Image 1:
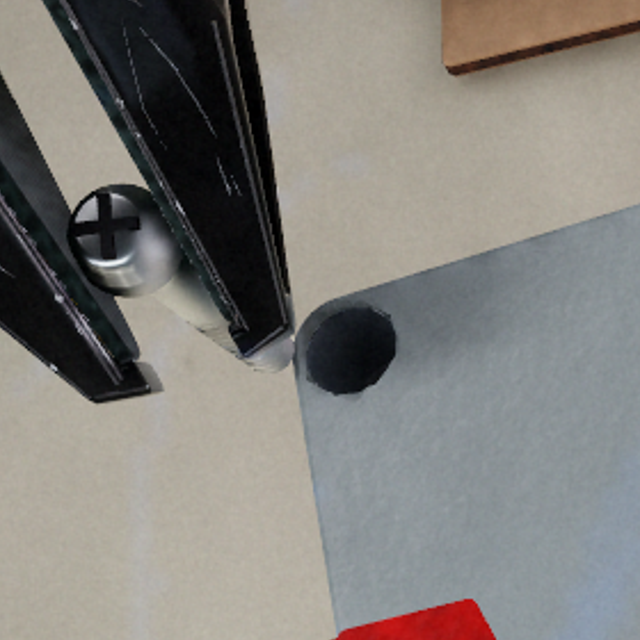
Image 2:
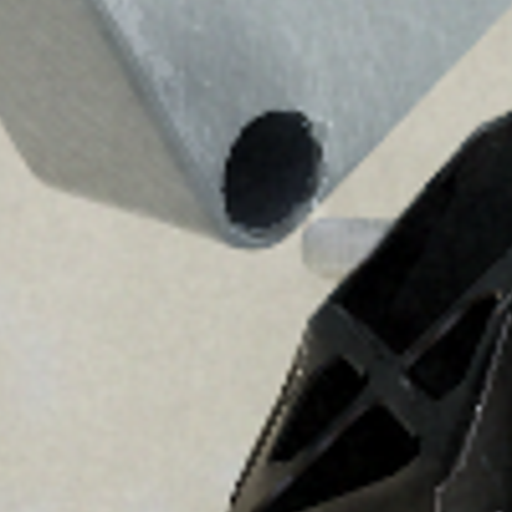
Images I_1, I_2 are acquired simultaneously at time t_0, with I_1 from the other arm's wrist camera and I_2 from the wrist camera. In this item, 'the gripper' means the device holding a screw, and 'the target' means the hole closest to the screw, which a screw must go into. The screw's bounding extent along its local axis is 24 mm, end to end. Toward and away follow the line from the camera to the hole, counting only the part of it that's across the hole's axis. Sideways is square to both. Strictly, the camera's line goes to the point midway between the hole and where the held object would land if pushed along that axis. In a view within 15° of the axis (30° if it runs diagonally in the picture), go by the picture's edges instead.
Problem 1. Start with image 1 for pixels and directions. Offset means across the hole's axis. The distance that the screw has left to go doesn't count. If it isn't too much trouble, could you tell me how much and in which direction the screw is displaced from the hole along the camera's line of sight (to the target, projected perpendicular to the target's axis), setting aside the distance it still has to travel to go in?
3.7 mm away from the camera
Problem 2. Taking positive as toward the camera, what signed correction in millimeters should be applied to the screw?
+3.7 mm
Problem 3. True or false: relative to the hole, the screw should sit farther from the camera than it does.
False
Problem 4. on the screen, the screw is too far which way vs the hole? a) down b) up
a
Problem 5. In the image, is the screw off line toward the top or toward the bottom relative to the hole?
Toward the bottom
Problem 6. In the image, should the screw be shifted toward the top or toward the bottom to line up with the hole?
Toward the top
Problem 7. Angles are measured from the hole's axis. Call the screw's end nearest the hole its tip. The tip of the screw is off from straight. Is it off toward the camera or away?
away
